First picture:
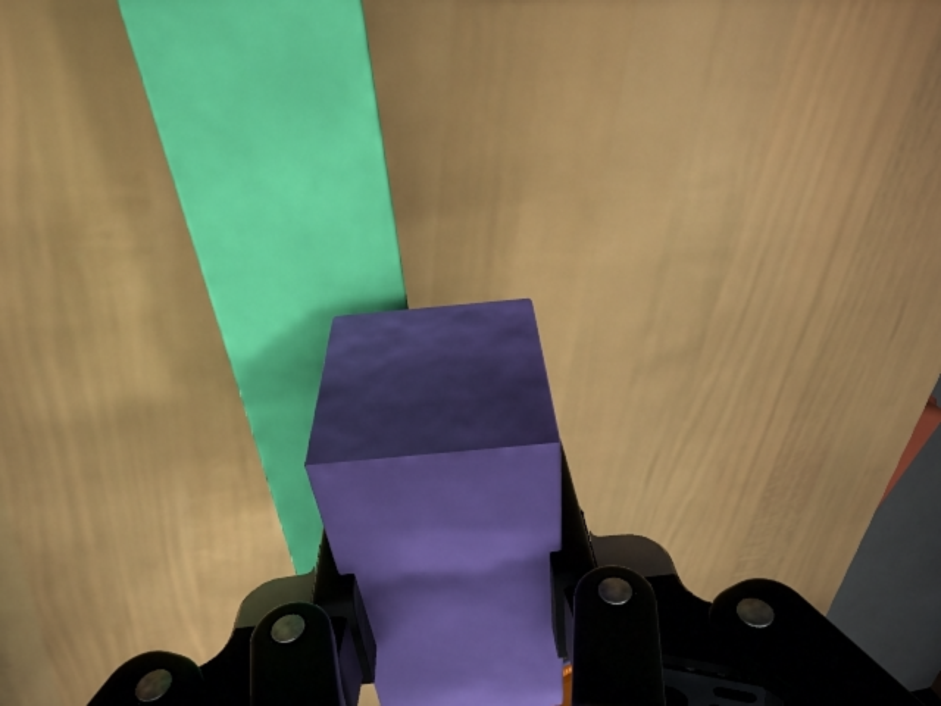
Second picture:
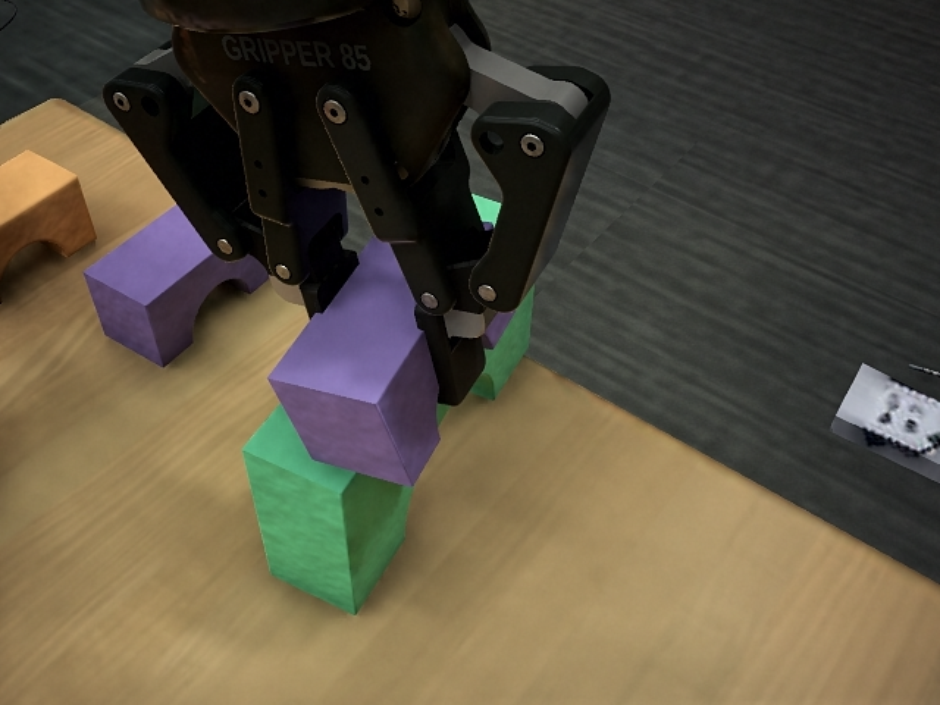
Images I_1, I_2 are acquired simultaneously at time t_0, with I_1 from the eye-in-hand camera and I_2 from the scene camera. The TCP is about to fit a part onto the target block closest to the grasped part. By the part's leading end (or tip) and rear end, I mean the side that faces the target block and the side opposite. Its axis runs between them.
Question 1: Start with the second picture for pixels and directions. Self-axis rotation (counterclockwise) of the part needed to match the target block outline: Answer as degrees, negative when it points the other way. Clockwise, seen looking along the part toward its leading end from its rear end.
-0.6
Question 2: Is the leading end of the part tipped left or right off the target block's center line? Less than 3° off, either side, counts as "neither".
right
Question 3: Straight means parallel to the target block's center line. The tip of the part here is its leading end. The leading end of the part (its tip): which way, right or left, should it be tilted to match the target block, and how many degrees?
Left, 14.1°
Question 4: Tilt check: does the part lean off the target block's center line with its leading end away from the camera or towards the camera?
towards
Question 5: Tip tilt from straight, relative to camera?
1.9° toward the camera.
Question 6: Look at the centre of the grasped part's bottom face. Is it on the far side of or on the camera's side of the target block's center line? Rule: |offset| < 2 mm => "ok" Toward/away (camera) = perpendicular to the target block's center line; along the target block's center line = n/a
camera's side
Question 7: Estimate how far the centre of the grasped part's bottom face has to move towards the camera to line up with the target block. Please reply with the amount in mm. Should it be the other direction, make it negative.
-39
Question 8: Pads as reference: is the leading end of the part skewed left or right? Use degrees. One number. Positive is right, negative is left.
+1.6
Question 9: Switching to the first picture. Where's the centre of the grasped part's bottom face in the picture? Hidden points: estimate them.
[451, 451]
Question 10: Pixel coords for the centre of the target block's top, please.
[316, 319]
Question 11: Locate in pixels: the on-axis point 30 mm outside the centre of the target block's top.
[332, 403]
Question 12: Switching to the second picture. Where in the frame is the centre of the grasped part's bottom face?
[418, 382]
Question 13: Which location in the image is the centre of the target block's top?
[408, 319]
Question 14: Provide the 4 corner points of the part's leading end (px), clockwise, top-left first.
[422, 293], [517, 310], [413, 488], [310, 459]
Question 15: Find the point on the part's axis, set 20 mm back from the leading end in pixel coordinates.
[400, 338]
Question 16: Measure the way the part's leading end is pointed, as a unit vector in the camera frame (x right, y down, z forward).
[0.22, 0.68, 0.70]
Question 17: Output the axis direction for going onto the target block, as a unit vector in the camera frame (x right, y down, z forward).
[-0.02, 0.69, 0.73]
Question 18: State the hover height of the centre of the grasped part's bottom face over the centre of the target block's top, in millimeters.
10
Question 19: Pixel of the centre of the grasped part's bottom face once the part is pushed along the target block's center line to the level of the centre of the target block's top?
[418, 402]
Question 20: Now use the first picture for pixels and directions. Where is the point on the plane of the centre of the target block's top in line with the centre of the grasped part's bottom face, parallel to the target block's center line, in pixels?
[440, 424]
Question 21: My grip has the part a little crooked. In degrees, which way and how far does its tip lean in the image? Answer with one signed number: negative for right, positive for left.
-13.6°
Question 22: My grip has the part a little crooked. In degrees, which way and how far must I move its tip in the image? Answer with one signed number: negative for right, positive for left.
13.6°
